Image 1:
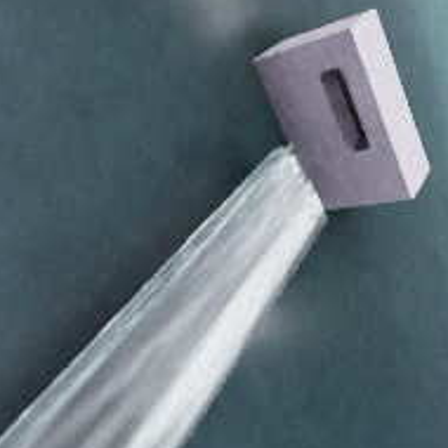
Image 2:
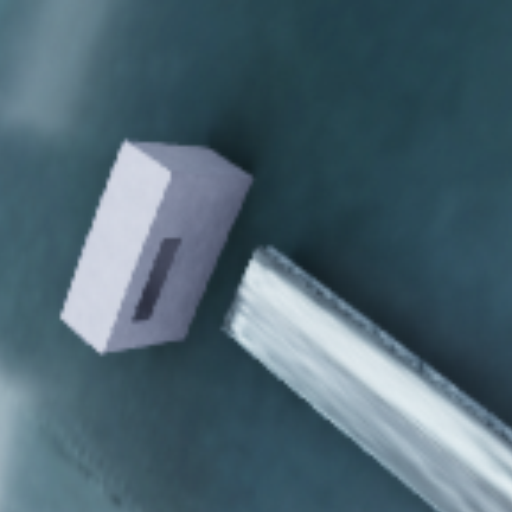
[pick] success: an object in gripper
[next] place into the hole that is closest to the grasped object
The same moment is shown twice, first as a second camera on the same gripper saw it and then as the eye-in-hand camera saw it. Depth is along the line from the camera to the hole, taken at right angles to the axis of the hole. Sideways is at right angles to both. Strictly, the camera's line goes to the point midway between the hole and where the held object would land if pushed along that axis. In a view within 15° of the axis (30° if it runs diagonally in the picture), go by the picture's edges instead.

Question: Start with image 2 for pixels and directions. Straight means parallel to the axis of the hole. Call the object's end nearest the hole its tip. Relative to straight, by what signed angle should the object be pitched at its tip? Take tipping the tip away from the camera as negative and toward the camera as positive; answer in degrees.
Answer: +4°

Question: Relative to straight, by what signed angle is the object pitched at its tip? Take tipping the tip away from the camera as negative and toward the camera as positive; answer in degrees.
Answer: -4°

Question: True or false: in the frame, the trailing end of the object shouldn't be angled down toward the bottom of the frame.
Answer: True

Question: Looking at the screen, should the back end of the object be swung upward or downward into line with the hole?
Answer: upward

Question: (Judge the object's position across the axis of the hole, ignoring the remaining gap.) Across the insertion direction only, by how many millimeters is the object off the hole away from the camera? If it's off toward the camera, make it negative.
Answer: +2.6 mm

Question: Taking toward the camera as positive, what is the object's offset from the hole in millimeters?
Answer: -2.6 mm

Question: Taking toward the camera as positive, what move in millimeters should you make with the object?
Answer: 2.6 mm

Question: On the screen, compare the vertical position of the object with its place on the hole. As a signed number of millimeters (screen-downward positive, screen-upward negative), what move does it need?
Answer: +13.8 mm

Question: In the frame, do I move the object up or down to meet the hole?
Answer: down

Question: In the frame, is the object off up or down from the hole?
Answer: up
